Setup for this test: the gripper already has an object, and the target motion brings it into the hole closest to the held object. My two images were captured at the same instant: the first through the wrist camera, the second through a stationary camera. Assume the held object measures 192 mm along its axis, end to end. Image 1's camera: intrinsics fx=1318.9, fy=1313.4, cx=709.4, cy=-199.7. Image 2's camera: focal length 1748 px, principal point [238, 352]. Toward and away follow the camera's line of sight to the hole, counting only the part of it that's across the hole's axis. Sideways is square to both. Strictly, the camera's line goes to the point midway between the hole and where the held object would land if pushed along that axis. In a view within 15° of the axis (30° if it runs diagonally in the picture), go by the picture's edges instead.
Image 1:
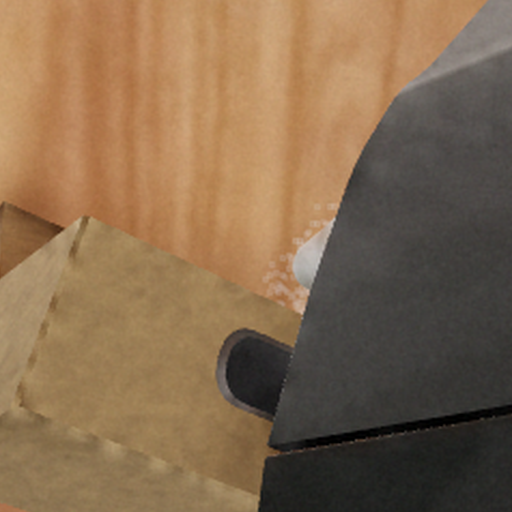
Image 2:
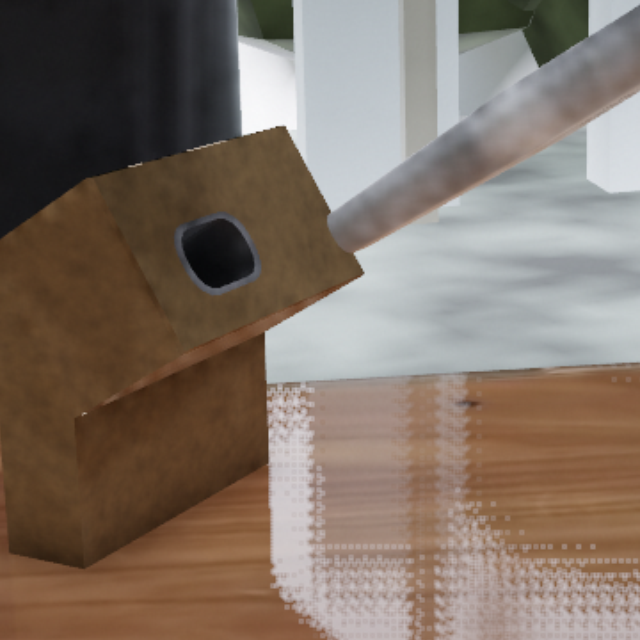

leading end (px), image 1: [322, 273]
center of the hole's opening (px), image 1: [273, 379]
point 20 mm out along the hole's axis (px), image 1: [370, 319]
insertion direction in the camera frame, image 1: [-0.74, 0.55, 0.38]
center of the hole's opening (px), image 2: [218, 252]
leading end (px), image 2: [349, 230]
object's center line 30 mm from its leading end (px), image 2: [532, 115]
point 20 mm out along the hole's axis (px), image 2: [329, 183]
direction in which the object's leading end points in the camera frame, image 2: [-0.70, 0.42, 0.58]
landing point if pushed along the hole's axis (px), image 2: [261, 282]
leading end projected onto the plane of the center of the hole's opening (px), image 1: [247, 322]
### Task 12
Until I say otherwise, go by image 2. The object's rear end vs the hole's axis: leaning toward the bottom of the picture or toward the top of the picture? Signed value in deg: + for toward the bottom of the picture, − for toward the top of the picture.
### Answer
-0.8
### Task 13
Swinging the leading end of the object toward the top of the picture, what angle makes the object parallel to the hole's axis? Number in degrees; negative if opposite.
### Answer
+0.8
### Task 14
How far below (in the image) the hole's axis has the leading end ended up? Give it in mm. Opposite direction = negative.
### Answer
+6.4
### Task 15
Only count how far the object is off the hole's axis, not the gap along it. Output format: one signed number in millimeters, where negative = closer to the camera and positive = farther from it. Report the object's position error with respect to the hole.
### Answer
5.1
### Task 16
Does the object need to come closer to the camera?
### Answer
Yes.
